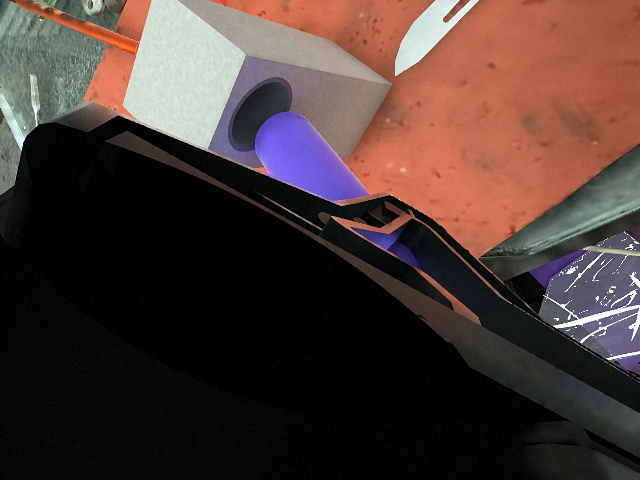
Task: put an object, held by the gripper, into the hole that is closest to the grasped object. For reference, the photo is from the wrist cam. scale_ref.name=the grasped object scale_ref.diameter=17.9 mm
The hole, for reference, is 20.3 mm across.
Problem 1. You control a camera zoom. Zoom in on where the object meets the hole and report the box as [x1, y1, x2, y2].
[210, 10, 450, 250]
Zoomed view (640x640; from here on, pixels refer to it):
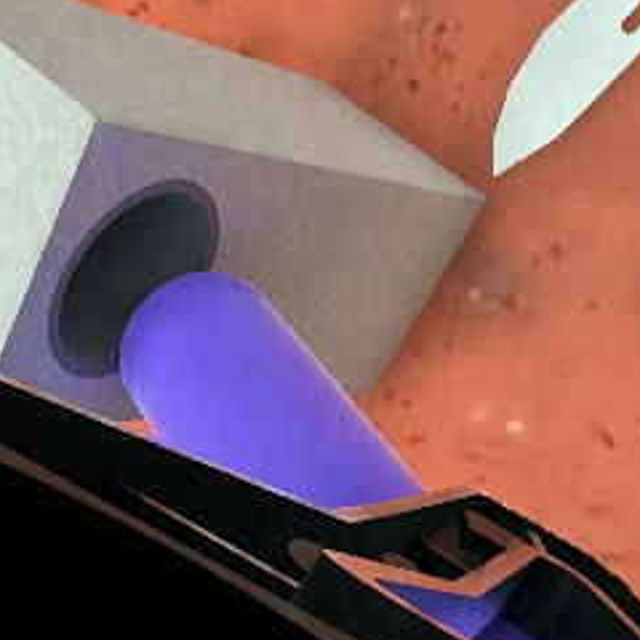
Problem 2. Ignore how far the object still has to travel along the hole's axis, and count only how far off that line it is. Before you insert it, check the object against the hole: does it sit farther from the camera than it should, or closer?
Farther
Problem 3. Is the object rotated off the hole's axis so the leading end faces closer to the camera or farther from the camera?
Farther
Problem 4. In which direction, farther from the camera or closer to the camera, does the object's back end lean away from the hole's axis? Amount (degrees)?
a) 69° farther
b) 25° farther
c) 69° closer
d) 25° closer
d
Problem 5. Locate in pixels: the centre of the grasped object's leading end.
(194, 342)
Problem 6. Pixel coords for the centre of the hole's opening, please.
(137, 283)
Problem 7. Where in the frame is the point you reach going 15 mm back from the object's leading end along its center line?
(248, 417)
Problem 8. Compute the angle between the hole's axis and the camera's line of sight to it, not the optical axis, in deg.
57
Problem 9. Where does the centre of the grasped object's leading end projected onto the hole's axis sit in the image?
(159, 301)
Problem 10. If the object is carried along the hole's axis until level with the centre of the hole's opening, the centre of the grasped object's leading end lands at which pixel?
(173, 325)
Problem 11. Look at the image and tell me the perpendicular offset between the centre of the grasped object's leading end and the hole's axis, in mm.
10.7
